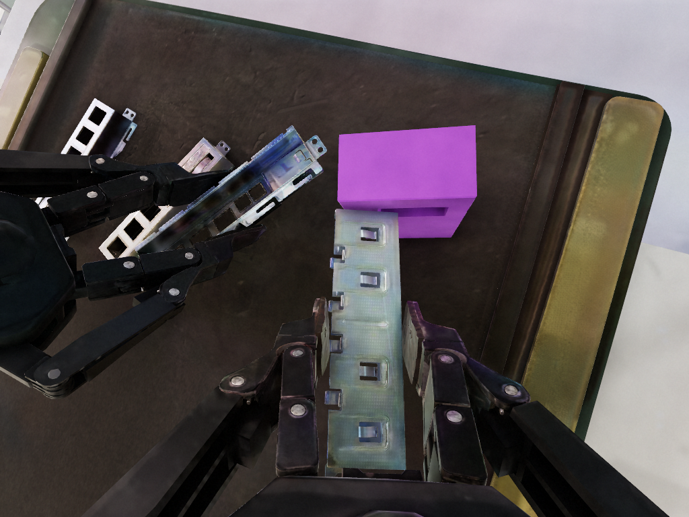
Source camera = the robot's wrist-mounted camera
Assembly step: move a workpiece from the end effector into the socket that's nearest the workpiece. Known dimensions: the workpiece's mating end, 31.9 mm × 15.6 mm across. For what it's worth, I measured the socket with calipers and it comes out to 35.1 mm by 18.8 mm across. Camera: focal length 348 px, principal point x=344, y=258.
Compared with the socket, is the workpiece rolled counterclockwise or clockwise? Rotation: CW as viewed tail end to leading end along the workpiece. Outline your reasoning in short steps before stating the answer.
Across its leading end, its midline runs from x=334, y=212 to x=395, y=216
Matched to the socket, that would run from x=335, y=215 to x=396, y=213
So it's rolled about 14° clockwise
=> Clockwise
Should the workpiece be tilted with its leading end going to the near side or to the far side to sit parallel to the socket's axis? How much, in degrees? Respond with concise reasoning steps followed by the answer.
If it were straight, the workpiece would be seen about 76° from end-on
It's seen about 64° from end-on
Its tail end leans 76 - 64 = 12° to the near side, so its leading end points to the far side
=> Near side, 12°
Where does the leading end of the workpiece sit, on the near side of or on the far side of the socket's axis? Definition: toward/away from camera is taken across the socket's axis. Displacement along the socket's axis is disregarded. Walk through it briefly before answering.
Leading end at x=365, y=214, socket at x=412, y=212
Gap along the axis ≈ 1.9 mm
Pushed straight in, it lands at x=365, y=211
Its miss has a component of 1.7 px to the near side
Scale that way ≈ 0.48 px/mm
Offset = 1.7 / 0.48 = 3.5 mm
=> Near side
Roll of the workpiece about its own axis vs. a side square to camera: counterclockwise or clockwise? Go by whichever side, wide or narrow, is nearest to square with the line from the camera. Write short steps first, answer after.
Across its leading end, its midline runs from x=334, y=212 to x=395, y=216
Square to the camera, that would run from x=334, y=214 to x=395, y=215
So it's rolled about 6° clockwise
=> Clockwise
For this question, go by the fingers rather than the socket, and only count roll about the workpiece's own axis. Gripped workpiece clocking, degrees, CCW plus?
-4°
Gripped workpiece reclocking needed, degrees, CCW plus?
+4°
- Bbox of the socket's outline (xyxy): [376, 206, 448, 217]
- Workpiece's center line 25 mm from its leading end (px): x=364, y=260
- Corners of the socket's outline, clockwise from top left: x=376, y=208, x=448, y=206, x=445, y=215, x=380, y=217
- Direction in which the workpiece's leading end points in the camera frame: [0.04, -0.95, 0.32]
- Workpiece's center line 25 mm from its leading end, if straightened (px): x=364, y=262
